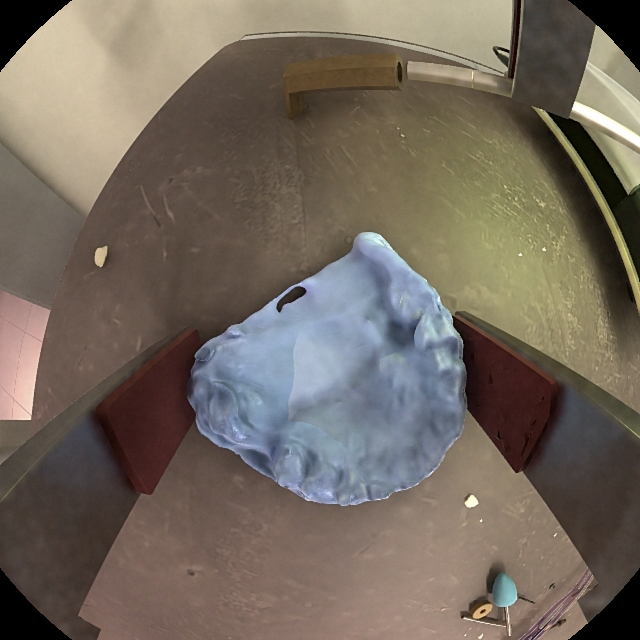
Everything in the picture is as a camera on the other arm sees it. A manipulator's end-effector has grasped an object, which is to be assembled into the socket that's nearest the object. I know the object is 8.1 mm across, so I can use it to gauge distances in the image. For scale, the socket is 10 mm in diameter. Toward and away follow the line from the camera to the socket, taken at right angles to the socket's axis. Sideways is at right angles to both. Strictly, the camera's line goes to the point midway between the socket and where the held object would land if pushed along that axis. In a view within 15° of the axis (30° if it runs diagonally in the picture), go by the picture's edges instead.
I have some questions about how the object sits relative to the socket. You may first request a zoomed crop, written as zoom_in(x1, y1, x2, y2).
zoom_in(350, 0, 470, 120)
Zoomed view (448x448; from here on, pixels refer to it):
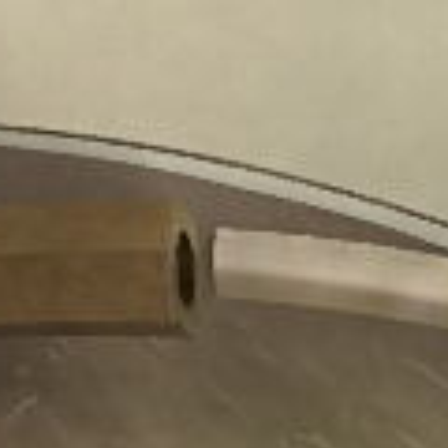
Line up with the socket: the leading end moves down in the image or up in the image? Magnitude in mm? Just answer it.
1 mm down
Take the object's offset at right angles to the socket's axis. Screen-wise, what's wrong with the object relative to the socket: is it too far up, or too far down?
It's too far up on the screen.
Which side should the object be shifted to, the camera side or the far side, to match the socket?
The far side, 6 mm.
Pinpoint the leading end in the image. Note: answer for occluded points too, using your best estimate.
(213, 262)
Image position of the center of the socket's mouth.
(186, 270)
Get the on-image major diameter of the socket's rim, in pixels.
79
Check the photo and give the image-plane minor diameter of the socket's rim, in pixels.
18
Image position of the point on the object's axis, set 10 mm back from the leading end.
(308, 271)
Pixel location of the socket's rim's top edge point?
(183, 230)
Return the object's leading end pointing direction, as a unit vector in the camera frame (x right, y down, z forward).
[-0.90, -0.27, 0.34]
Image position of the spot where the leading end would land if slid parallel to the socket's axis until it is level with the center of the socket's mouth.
(173, 261)
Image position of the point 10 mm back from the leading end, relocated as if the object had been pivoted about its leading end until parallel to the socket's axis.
(308, 268)
